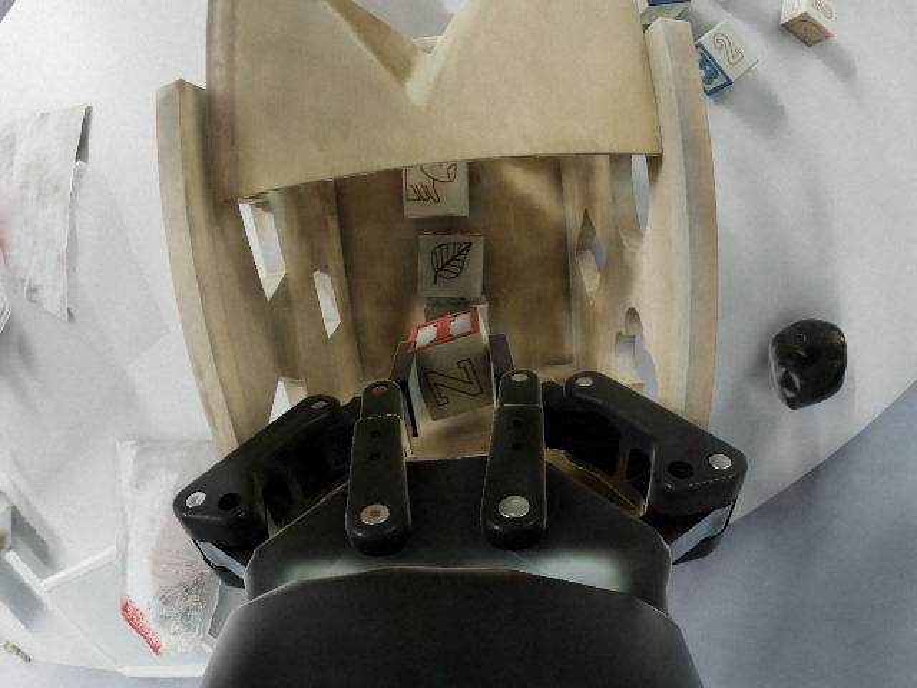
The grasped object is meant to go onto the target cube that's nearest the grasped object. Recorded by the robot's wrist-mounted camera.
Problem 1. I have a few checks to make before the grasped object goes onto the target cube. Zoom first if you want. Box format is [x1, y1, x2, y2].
[380, 260, 540, 420]
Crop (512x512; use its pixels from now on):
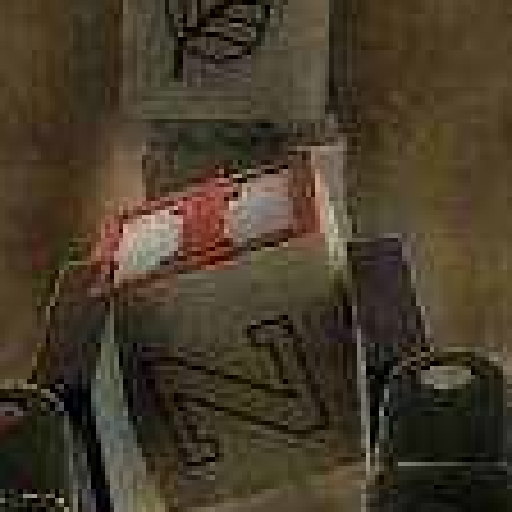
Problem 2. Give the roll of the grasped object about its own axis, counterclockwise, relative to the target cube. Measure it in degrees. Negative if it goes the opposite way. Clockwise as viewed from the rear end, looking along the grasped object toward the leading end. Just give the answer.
16
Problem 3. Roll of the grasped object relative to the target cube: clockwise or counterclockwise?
counterclockwise
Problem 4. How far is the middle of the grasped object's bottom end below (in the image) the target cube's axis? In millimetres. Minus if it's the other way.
0.3
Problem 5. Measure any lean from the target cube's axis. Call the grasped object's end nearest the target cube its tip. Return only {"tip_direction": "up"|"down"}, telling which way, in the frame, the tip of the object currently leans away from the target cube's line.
{"tip_direction": "up"}
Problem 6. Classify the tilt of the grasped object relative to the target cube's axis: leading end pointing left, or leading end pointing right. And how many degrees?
1° left
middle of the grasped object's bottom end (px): (244, 283)
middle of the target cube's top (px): (248, 246)
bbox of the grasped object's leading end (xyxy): [102, 147, 380, 408]
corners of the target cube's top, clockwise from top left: (139, 152), (347, 142), (354, 338), (153, 346)
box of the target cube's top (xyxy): [139, 142, 354, 346]
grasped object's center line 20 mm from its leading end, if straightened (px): (239, 328)
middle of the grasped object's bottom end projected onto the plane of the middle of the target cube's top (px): (247, 248)
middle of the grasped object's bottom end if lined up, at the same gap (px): (245, 281)
